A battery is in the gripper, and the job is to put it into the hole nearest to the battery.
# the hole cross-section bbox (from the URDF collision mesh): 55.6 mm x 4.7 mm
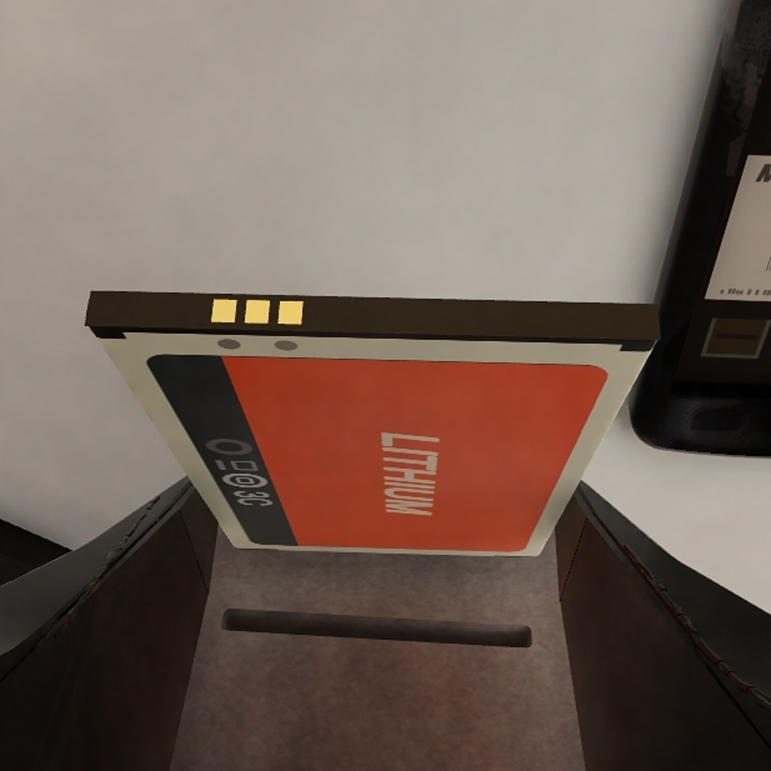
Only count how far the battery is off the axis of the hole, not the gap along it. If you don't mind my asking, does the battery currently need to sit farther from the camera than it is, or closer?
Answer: closer
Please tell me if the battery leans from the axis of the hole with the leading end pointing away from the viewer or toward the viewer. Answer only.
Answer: Away
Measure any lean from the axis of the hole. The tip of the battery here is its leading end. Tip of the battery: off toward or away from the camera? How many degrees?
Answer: Away, 24.3°
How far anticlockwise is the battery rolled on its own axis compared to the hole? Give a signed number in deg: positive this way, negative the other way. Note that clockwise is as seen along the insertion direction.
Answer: 1.3
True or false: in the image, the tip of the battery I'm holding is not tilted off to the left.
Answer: True
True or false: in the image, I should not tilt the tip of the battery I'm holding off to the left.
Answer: False
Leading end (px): [386, 542]
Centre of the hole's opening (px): [376, 628]
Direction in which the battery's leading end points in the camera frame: [0.01, 0.40, 0.92]
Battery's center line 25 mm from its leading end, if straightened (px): [389, 444]
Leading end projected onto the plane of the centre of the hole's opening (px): [385, 580]
